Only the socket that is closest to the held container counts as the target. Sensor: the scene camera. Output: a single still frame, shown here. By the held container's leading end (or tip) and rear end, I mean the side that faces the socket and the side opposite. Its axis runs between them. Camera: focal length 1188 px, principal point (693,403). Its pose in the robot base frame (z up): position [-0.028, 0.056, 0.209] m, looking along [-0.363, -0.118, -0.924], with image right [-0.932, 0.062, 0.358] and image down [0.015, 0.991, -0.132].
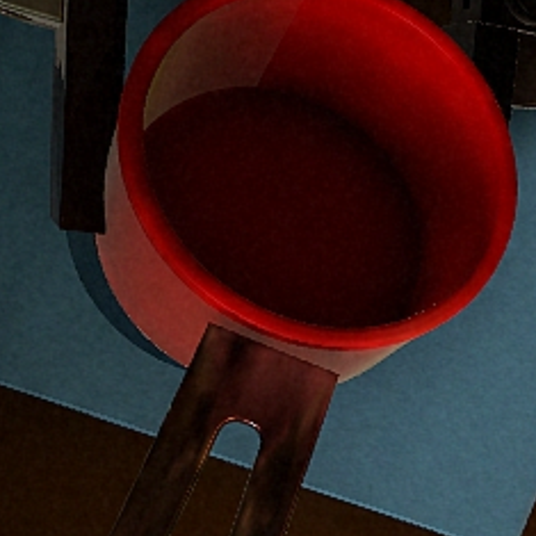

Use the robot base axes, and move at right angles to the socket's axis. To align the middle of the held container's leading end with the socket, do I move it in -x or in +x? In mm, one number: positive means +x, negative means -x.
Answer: 7.1
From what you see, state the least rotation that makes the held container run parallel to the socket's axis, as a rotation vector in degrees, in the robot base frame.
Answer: [-19, 15, -3]
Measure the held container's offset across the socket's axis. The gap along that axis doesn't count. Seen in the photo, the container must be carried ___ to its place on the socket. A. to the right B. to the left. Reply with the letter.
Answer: B
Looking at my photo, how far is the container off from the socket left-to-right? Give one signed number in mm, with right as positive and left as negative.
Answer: +7.1 mm
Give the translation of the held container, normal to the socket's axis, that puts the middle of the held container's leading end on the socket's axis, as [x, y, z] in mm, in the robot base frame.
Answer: [7.1, -1.0, -0.3]
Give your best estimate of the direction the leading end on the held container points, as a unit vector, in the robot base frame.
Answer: [0.18, 0.03, -0.98]
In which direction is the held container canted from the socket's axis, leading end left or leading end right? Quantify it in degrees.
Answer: 16° left
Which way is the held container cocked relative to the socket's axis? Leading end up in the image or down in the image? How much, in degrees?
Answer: 18° down
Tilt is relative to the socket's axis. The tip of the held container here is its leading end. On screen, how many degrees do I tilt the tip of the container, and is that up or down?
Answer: 18°, up
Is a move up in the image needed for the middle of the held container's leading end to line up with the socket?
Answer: yes
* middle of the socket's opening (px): (238,224)
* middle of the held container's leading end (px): (273,235)
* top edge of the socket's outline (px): (228,62)
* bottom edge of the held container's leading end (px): (295,393)
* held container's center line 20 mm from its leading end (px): (305,194)
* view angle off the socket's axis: 5°
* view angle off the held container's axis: 21°
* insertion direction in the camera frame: [-0.28, -0.16, 0.95]
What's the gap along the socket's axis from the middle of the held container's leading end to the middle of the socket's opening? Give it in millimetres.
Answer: Unclear when looking along the axis: probably 18 to 42 mm. A look from the side would settle it.
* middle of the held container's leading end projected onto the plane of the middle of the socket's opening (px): (282,231)
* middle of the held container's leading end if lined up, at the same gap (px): (223,228)
